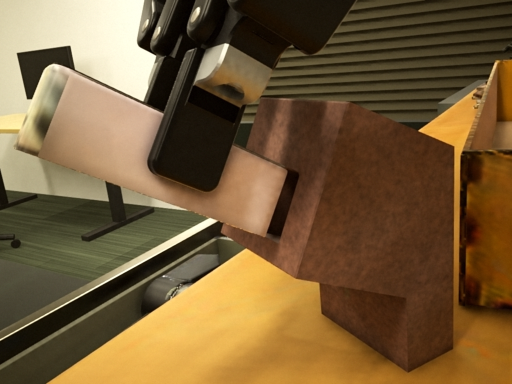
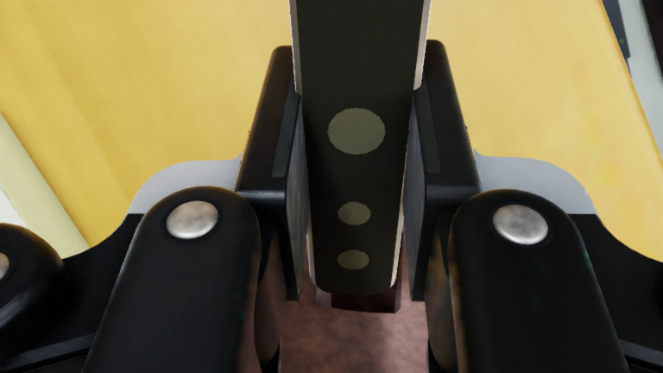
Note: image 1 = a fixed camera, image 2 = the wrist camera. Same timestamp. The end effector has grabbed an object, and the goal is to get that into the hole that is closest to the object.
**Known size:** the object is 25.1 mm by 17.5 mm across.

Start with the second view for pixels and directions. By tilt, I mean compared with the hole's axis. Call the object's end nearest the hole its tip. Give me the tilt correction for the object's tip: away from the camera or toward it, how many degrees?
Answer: Toward the camera, 6°
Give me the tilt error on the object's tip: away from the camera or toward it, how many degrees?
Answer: Away from the camera, 6°
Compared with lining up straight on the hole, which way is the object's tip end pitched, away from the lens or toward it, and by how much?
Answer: Away from the lens, 6°
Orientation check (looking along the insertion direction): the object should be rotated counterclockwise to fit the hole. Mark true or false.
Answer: False
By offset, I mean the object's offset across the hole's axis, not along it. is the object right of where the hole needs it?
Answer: no
